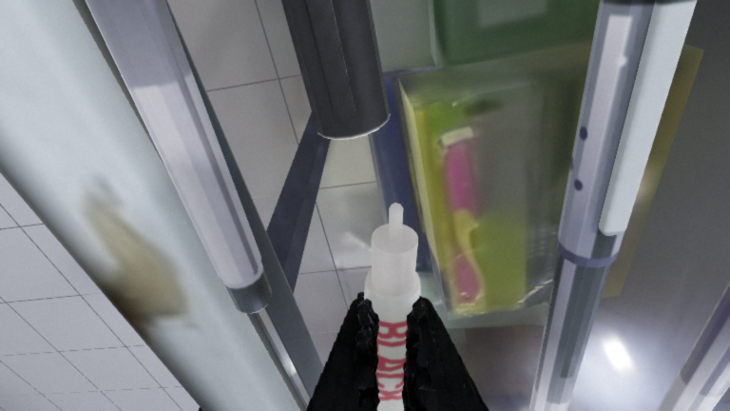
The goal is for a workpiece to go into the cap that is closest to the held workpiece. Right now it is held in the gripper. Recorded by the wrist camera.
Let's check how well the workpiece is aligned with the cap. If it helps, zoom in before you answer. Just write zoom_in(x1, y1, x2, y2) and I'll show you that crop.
zoom_in(240, 70, 490, 320)
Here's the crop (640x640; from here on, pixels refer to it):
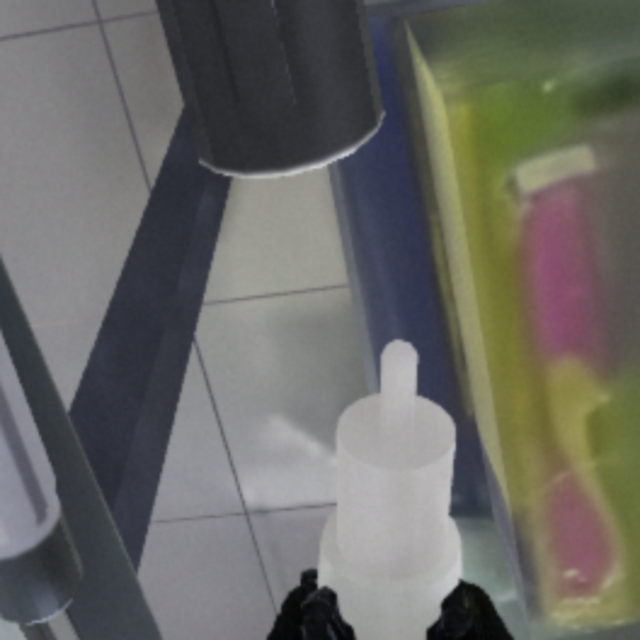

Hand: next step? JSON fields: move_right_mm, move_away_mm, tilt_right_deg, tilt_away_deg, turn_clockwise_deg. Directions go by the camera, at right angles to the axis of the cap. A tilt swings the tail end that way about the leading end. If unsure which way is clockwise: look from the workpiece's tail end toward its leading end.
{"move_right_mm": -3.7, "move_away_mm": 3.4, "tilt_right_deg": 10, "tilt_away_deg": 0, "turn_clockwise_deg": 0}

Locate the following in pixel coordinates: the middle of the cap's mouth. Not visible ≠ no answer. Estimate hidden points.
[290, 135]

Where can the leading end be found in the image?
[400, 343]

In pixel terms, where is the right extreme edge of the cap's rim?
[370, 118]

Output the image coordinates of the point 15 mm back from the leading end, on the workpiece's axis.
[392, 526]

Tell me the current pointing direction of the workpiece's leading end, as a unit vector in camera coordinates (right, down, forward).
[-0.01, -0.81, -0.58]

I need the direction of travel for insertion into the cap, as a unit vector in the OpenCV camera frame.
[-0.19, -0.80, -0.58]

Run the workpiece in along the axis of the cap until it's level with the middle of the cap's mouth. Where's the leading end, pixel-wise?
[364, 147]

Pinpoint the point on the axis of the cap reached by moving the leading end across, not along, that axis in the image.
[332, 323]
